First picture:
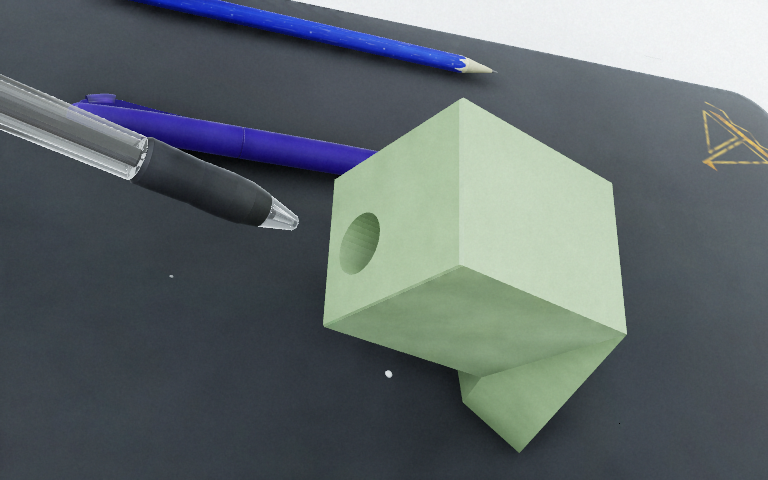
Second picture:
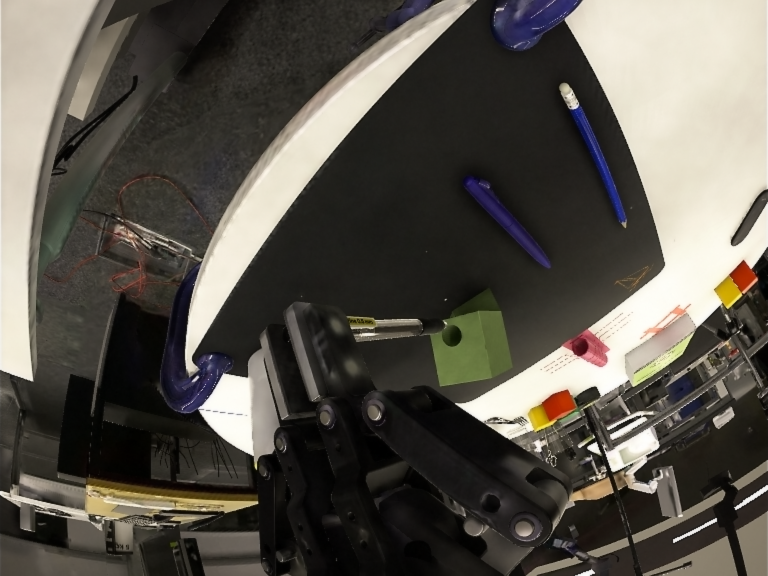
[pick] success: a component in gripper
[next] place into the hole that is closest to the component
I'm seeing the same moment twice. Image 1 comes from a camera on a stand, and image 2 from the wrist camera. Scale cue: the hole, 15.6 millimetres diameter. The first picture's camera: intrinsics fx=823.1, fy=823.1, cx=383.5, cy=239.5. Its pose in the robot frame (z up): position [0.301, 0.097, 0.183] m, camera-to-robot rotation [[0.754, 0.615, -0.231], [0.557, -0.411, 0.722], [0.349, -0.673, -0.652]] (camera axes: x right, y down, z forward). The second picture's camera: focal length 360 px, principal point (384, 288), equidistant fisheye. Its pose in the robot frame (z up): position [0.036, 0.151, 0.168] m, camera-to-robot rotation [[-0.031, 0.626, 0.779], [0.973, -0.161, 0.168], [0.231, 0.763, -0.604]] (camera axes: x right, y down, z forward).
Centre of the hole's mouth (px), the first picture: (359, 243)
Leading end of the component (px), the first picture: (294, 223)
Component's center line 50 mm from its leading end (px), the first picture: (91, 139)
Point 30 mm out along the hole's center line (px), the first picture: (250, 199)
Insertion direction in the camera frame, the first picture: [0.77, 0.32, 0.55]
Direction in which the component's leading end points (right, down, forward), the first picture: [0.77, 0.33, 0.55]
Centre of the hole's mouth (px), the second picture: (451, 335)
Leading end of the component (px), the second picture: (445, 325)
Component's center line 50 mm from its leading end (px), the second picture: (406, 327)
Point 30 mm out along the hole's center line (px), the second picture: (431, 338)
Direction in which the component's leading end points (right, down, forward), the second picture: [0.58, 0.06, 0.82]
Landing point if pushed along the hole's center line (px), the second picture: (453, 324)
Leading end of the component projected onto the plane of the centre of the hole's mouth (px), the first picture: (340, 241)

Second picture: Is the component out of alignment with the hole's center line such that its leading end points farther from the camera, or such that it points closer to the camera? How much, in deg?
Farther, 1°

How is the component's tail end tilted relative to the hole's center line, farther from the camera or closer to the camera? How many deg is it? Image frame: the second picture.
Closer, 1°

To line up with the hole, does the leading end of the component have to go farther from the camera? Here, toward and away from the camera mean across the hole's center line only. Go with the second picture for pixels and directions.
Yes
